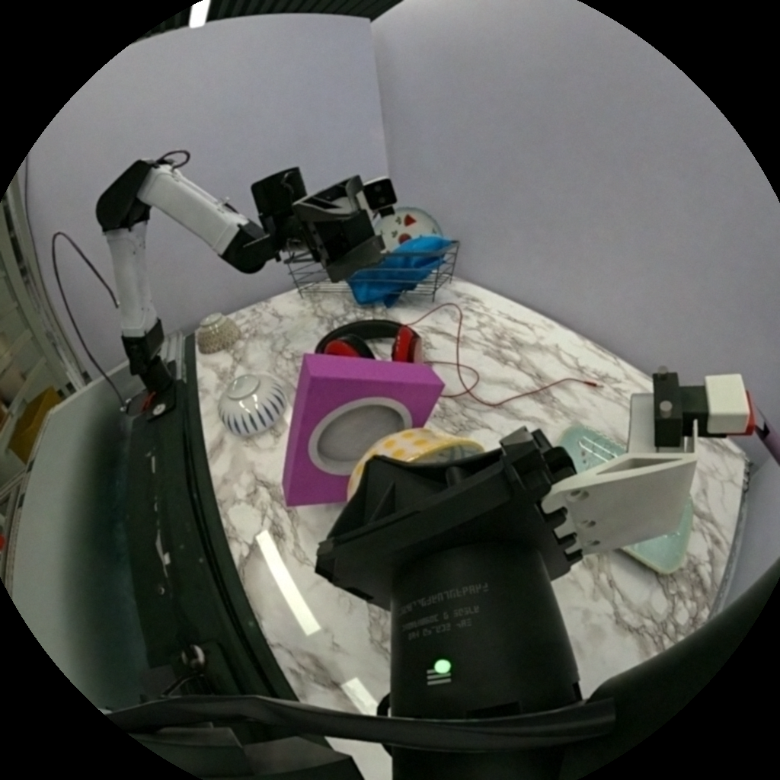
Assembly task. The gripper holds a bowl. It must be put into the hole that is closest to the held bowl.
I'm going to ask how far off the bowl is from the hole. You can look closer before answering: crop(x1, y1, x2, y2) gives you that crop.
crop(280, 340, 470, 530)
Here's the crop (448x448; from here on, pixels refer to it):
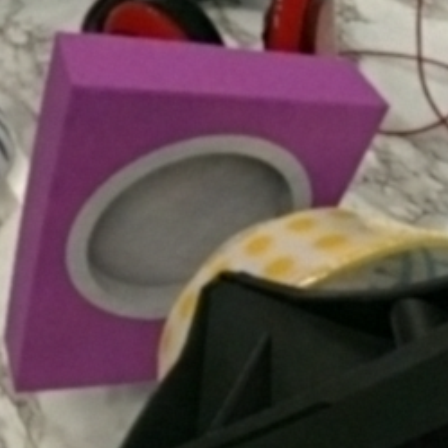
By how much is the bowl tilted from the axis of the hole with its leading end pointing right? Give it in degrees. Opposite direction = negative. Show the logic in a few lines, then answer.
Leading end at [258, 273]
10 mm back along its center line: [271, 292]
If it were straight, that would be at [268, 293]
The difference has a component of 2.7 px right
At about 2.83 px/mm, that's 2.7 / 2.83 = 1.0 mm
Its back end leans asin(1.0 / 10) = 6° that way, so its leading end points left
Answer: -6
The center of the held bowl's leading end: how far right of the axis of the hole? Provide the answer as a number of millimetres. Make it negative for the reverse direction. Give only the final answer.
15.1
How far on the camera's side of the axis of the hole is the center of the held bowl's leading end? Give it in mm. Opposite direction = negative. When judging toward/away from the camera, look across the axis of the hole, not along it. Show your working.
Leading end at [258, 273], hole at [193, 237]
Gap along the axis ≈ 12.6 mm
Pushed straight in, it lands at [245, 248]
Its miss has a component of 32.1 px farther from the camera
Scale that way ≈ 1.69 px/mm
Offset = 32.1 / 1.69 = 19.0 mm
Answer: -19.0
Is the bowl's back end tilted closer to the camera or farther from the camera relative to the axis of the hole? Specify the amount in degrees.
closer, 1 degree
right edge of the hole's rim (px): [292, 190]
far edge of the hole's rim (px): [222, 291]
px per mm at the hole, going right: 2.8
